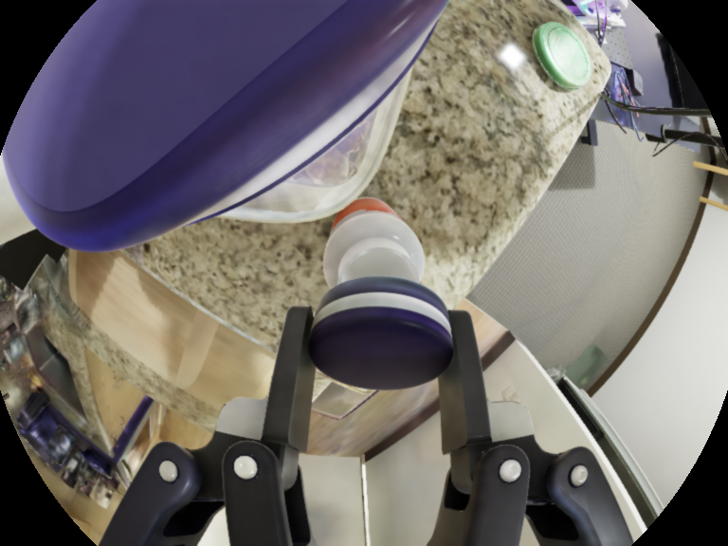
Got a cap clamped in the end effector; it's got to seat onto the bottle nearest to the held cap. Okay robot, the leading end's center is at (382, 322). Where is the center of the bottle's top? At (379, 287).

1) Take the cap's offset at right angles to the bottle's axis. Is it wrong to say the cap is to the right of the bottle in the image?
Yes
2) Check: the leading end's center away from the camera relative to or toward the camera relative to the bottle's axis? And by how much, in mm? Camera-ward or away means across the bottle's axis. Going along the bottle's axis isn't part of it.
Toward, 3 mm
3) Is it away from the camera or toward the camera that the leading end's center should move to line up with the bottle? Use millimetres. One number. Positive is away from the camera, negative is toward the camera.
3
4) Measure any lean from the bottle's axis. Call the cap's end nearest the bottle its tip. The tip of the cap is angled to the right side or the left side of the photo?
It is angled to the right side.
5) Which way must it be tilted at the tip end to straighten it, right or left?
left
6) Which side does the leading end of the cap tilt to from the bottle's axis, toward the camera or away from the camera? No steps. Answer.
Toward
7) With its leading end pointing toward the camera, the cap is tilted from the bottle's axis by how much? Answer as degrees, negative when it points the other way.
19
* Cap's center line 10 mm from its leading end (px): (380, 350)
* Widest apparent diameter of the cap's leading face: 131 px
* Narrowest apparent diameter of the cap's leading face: 80 px
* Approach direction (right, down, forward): [-0.05, -0.39, 0.92]
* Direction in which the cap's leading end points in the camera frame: [0.09, -0.68, 0.72]
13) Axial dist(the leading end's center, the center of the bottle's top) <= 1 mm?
No
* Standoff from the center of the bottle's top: 30 mm
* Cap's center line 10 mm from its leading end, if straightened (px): (386, 342)
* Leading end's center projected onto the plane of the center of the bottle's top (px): (373, 280)
